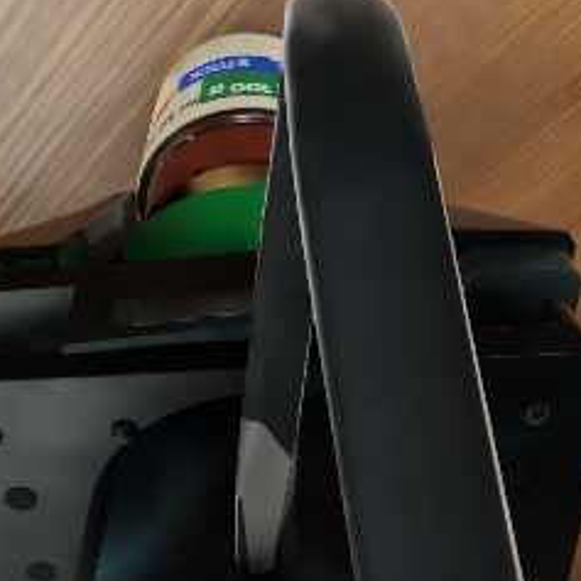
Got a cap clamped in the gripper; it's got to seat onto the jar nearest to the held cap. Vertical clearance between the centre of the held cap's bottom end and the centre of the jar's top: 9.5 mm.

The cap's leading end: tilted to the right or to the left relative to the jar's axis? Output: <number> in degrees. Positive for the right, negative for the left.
0

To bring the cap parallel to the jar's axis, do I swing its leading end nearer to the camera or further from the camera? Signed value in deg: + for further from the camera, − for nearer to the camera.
+13

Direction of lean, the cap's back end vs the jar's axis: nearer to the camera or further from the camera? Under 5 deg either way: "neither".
Further
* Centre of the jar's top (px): (249, 251)
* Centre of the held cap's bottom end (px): (253, 272)
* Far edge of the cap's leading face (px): (255, 340)
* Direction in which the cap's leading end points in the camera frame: [-0.02, -0.72, 0.69]
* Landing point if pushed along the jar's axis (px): (252, 250)
